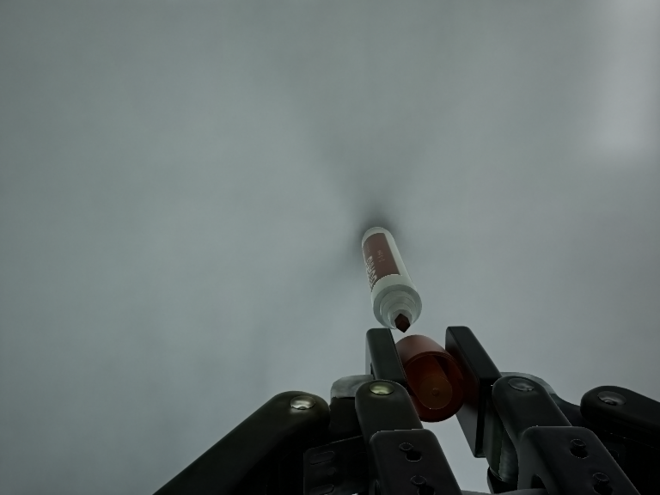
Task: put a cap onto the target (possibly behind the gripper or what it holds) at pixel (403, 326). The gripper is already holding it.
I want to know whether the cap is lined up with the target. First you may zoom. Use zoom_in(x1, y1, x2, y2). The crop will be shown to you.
zoom_in(360, 280, 500, 420)
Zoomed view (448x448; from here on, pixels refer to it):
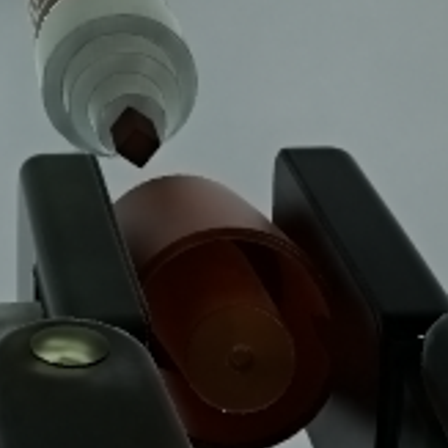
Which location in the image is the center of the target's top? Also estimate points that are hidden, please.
[138, 149]
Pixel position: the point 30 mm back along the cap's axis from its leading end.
[240, 358]
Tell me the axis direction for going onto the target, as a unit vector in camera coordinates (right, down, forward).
[0.01, -0.27, 0.96]
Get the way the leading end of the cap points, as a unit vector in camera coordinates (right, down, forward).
[-0.01, -0.04, 1.00]
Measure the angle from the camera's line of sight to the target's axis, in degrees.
25 degrees
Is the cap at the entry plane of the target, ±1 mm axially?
No
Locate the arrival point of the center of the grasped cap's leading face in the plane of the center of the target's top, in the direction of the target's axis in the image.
[164, 216]
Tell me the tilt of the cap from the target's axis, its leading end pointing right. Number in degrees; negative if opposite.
-5
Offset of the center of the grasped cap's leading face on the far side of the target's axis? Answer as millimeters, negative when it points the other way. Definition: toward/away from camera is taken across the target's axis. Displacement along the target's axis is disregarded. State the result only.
8
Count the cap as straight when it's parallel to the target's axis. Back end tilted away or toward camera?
toward
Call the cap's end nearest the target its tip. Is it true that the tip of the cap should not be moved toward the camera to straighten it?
No
